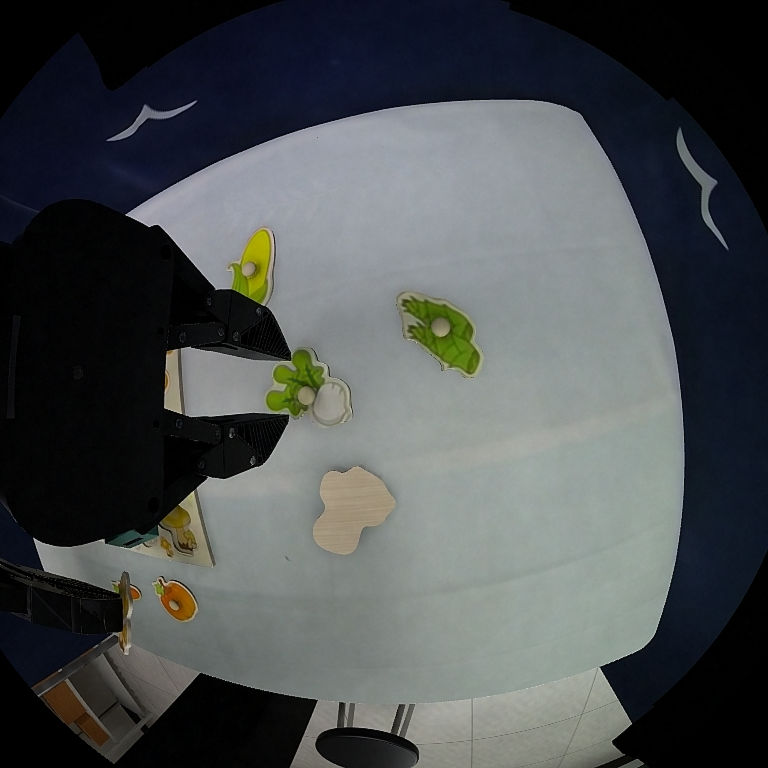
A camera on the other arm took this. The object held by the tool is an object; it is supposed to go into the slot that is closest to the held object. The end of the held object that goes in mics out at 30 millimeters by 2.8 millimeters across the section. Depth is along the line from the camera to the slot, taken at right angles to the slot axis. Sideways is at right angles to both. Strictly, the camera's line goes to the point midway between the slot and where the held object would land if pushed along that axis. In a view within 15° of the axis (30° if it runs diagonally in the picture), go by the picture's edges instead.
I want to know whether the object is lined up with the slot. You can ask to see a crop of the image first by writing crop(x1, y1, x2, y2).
crop(50, 500, 200, 650)
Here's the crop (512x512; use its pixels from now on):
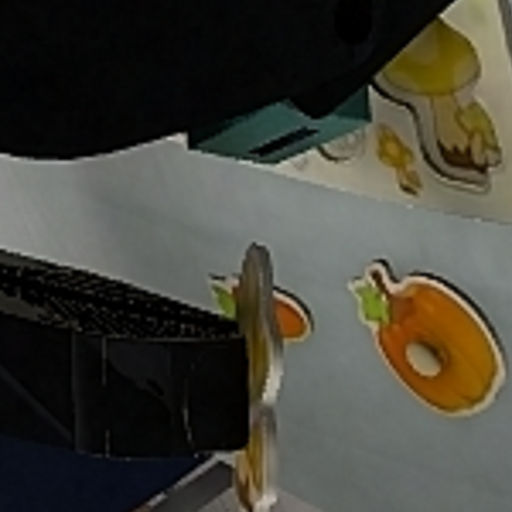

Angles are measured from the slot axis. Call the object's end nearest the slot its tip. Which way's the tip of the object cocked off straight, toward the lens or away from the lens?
Away

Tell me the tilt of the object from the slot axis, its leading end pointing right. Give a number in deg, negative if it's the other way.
+8

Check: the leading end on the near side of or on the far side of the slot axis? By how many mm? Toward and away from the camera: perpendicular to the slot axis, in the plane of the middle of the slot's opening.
Can't tell exactly from this view: somewhere between 20.0 mm to the near side and 5.0 mm to the near side. I'd look again from closer, or from another side.

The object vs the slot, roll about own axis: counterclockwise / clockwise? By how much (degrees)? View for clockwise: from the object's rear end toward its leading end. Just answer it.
Counterclockwise, 12°

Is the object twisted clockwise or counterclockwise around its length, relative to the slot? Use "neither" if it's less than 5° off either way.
Counterclockwise
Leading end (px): [254, 246]
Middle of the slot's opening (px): [282, 142]
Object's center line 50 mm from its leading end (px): [256, 450]
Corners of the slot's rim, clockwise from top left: [246, 152], [302, 127], [321, 130], [264, 156]
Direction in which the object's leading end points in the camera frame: [-0.37, -0.58, 0.73]
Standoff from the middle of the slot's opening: 28.4 mm
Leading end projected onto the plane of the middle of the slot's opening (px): [243, 131]
